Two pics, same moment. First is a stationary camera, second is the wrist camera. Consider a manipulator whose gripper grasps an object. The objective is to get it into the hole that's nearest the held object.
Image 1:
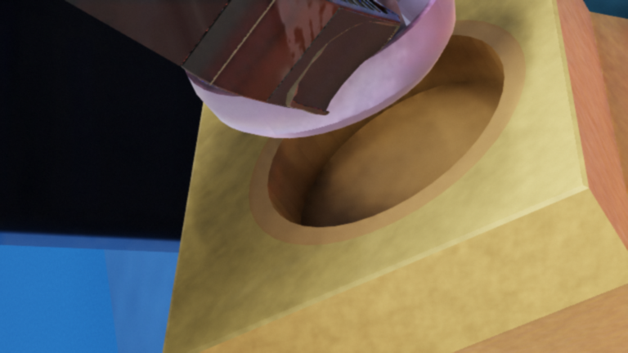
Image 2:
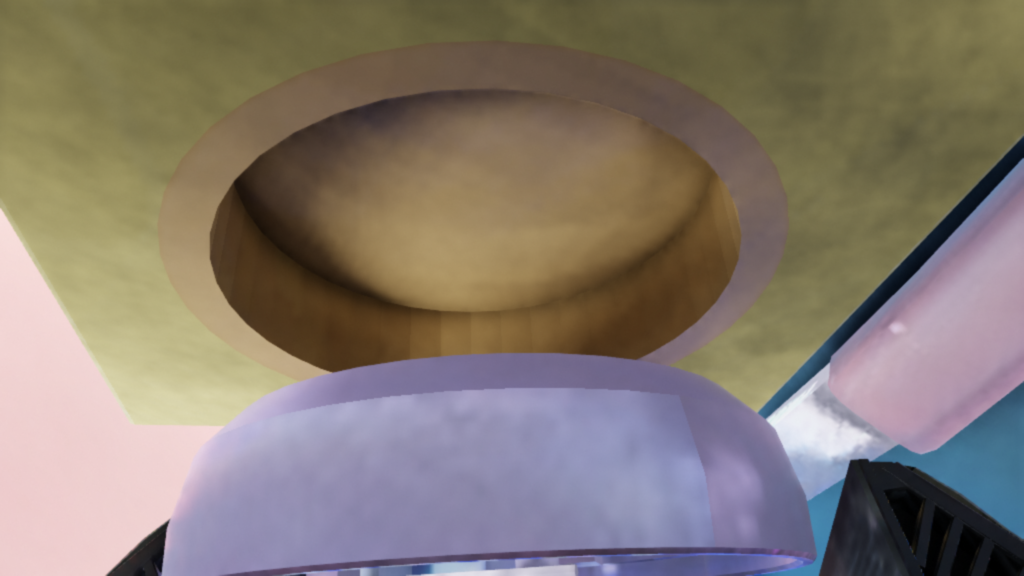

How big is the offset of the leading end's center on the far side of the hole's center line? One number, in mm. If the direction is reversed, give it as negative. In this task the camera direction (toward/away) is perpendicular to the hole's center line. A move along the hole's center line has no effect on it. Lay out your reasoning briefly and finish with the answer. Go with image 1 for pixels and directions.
Image 1: leading end at (336,66), hole at (382,127)
Image 2: leading end at (488,429), hole at (480,282)
Let g be the gap along the axis, d the offset away from image 1's camera, and s the offset to the right in image 1
s ≈ -0.6 mm
In image 1 it looks 17.7 mm out along the axis: 0.86 g + 0.51 d = 17.7
In image 2 it looks 0.4 mm across the axis (right is positive): 0.98 d + 0.21 s = 0.4
Solving: g = 20.3 mm, d = 0.5 mm
Answer: 0.5
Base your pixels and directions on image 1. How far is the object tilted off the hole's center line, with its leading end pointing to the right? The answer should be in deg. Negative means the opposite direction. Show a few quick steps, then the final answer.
Leading end at (336,66)
10 mm back along its center line: (321,31)
If it were straight, that would be at (314,34)
The difference has a component of 7.4 px to the right
At about 4.35 px/mm, that's 7.4 / 4.35 = 1.7 mm
Its back end leans asin(1.7 / 10) = 10° that way, so its leading end points to the left
Answer: -10
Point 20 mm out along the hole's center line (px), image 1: (340,66)
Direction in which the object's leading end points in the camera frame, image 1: [0.36, 0.76, 0.54]
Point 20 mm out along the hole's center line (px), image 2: (484,429)
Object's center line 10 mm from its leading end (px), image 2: (491,521)
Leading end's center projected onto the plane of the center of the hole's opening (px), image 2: (483,278)
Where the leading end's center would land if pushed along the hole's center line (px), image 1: (379,127)
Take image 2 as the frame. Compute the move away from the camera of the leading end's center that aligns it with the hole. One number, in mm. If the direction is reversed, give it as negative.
0.7
